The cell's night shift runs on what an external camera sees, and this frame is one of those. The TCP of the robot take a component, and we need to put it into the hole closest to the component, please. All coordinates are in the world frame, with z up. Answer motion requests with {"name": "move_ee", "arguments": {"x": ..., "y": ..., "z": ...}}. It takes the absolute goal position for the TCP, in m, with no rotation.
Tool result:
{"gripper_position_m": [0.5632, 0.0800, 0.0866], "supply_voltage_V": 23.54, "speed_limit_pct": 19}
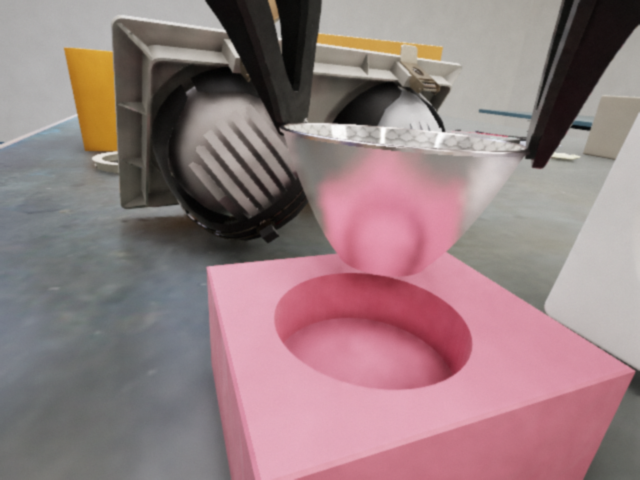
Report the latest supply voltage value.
23.54 V
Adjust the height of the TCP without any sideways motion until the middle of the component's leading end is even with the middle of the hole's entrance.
{"name": "move_ee", "arguments": {"x": 0.5632, "y": 0.0800, "z": 0.0808}}
